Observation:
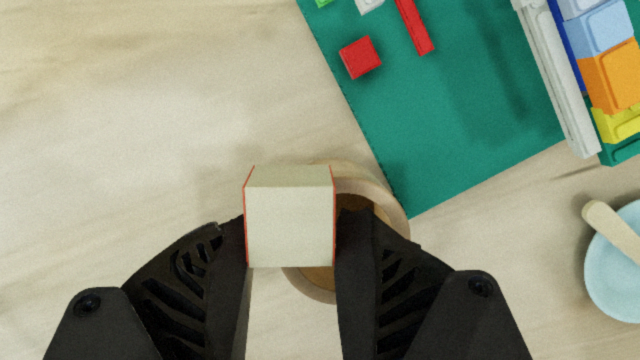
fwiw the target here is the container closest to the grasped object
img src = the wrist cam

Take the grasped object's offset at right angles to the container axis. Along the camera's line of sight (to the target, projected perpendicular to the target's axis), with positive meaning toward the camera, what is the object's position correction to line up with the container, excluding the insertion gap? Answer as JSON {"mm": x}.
{"mm": -23.2}

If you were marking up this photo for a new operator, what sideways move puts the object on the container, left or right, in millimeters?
Right, 18.6 mm

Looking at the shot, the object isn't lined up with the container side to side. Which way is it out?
Left

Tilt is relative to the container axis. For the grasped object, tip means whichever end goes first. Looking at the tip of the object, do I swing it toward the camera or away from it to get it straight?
Away

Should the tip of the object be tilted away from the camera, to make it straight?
Yes

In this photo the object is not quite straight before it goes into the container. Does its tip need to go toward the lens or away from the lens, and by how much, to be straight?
Away from the lens, 5°
